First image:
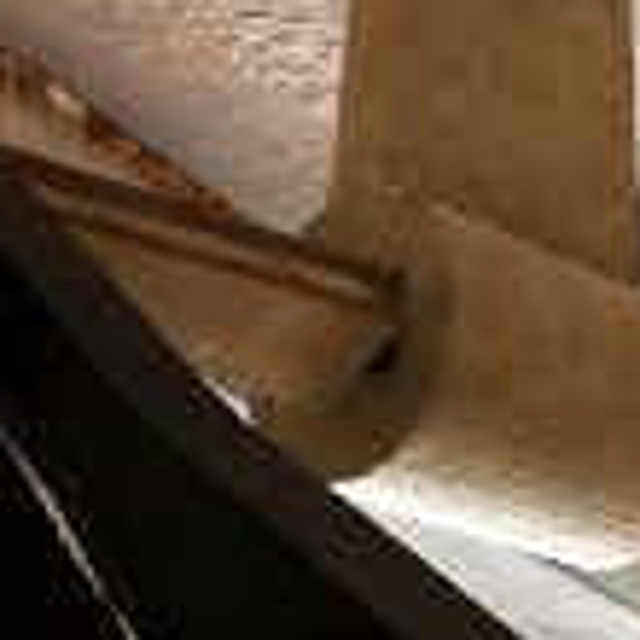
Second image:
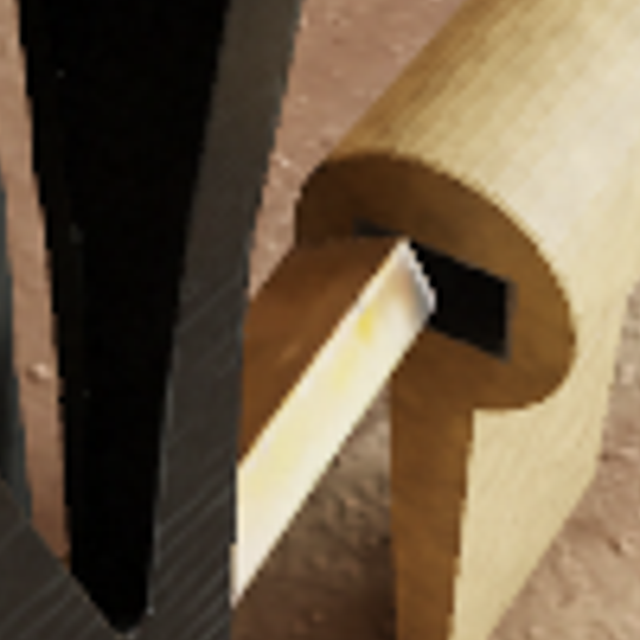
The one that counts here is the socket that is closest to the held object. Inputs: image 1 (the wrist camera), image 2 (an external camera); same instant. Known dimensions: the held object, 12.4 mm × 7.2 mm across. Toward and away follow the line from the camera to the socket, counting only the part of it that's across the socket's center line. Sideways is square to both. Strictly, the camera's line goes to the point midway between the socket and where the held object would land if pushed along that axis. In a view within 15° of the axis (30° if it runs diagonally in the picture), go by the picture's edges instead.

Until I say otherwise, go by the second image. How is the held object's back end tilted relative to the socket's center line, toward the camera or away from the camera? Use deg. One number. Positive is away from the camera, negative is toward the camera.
-3

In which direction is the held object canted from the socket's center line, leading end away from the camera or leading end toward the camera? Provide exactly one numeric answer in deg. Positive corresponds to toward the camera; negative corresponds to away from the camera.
-3

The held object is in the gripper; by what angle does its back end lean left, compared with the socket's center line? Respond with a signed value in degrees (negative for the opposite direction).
-3

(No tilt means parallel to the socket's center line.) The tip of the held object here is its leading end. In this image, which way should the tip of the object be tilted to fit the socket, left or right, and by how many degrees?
Right, 3 degrees

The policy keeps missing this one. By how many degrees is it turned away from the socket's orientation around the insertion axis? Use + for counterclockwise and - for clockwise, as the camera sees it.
29°
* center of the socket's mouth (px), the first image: x=344, y=331
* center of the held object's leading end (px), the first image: x=358, y=338
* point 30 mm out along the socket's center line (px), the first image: x=86, y=237
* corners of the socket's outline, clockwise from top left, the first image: x=296, y=297, x=402, y=268, x=396, y=368, x=287, y=393
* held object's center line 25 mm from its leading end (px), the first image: x=125, y=271
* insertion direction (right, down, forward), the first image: [0.73, 0.38, 0.57]
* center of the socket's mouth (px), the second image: x=432, y=290
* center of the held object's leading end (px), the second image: x=367, y=269
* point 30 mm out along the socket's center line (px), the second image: x=252, y=519
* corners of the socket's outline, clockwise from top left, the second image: x=358, y=219, x=509, y=282, x=503, y=358, x=359, y=297
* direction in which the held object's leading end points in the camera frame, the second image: [0.31, -0.72, 0.62]
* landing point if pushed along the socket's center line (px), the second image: x=382, y=250
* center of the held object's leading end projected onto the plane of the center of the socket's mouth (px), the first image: x=379, y=346
